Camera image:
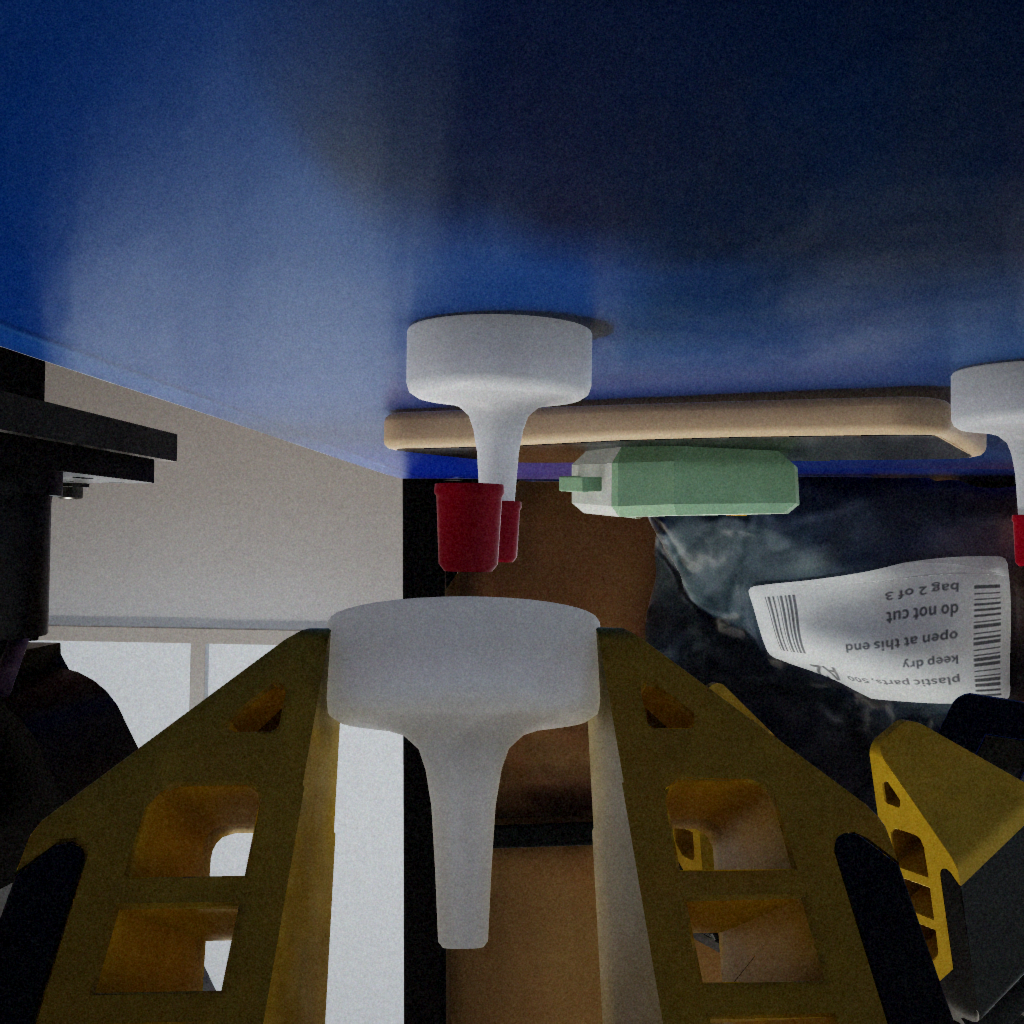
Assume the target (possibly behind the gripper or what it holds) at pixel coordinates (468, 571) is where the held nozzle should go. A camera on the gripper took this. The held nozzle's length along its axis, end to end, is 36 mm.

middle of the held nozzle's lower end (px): [464, 623]
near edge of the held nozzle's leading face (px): [463, 595]
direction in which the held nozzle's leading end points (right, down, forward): [-0.01, -0.96, 0.28]
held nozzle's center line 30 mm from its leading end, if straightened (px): [460, 878]
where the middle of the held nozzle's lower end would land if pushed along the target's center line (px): [464, 571]

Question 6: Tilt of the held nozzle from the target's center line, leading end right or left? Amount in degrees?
left, 1 degree

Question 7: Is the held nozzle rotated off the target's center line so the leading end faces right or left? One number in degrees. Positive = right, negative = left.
-1

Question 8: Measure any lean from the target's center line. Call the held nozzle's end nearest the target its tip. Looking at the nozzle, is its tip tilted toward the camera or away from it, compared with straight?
away

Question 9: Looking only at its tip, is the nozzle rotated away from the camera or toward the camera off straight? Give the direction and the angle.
Away from the camera, 15°

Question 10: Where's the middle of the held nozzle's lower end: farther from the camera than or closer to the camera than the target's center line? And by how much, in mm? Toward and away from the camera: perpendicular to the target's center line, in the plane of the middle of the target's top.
Unclear from this view: probably between 15 mm closer and 3 mm farther. I'd look again from closer, or from another side.
